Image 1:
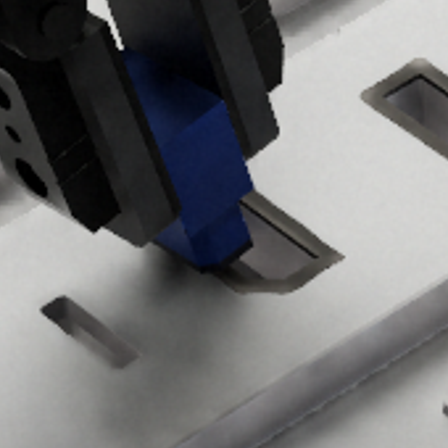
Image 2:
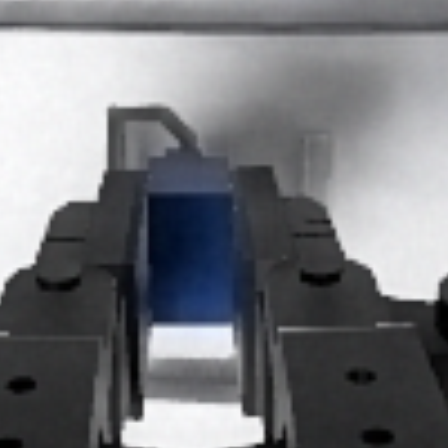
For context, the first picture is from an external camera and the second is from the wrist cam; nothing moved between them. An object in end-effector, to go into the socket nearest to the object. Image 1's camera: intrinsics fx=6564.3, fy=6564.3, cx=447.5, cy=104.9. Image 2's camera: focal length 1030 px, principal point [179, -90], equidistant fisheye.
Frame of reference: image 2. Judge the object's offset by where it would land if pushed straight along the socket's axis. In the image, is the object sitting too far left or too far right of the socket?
Right

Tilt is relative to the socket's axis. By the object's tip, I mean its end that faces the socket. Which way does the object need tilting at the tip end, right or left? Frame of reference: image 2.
Right

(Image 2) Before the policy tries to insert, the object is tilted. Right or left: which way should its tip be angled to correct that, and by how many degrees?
Right, 10 degrees

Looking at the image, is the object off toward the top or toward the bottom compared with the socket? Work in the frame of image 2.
It's off toward the bottom of the image.

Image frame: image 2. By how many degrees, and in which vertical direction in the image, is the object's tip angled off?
9° up

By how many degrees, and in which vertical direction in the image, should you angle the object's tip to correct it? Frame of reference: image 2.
9° down
